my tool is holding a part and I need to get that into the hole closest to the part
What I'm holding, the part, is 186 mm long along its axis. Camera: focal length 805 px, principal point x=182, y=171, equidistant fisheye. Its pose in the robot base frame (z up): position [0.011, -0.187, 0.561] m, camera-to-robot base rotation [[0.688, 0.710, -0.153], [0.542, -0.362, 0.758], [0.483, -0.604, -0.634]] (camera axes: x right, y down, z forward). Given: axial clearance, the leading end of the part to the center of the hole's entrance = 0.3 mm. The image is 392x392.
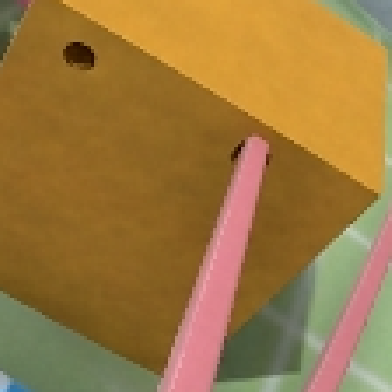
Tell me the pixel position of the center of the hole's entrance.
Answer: x=250, y=157
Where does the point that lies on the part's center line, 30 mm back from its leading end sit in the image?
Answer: x=210, y=304
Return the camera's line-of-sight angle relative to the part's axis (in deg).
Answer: 37°
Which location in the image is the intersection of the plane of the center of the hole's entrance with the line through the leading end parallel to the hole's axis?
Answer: x=256, y=144
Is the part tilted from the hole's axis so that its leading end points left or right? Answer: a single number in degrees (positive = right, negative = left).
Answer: +1
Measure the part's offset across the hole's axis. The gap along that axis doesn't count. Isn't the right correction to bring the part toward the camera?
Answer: No
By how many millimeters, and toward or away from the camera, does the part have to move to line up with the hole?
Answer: 2.6 mm away from the camera.
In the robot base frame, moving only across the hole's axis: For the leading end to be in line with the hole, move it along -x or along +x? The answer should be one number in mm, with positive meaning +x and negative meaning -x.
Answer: +0.5
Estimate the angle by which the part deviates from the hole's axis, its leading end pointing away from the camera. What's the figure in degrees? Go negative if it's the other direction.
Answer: 0
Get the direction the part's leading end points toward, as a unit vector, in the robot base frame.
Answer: [-0.38, 0.92, 0.00]
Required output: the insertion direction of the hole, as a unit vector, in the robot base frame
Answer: [-0.40, 0.91, 0.00]
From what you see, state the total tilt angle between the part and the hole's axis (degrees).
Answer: 1°
